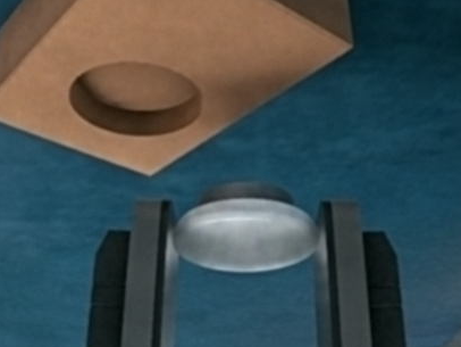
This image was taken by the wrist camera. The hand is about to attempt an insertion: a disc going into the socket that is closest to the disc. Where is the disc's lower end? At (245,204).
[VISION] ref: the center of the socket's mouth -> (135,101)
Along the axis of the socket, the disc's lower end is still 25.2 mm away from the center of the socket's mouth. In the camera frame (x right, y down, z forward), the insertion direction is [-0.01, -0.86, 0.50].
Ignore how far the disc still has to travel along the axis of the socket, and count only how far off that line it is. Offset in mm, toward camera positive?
3.7 mm

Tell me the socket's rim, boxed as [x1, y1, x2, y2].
[68, 61, 203, 136]

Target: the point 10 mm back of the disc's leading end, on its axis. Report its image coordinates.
(245,251)

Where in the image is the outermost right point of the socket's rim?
(203,104)

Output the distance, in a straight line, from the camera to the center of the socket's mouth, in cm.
15.5 cm

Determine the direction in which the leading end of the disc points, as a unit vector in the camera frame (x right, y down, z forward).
[-0.01, -0.86, 0.51]

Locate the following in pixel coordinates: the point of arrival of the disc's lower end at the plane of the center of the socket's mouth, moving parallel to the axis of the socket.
(244,96)

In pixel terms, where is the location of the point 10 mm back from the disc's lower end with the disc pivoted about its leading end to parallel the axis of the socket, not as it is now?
(245,251)

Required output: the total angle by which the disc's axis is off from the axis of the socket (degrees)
1
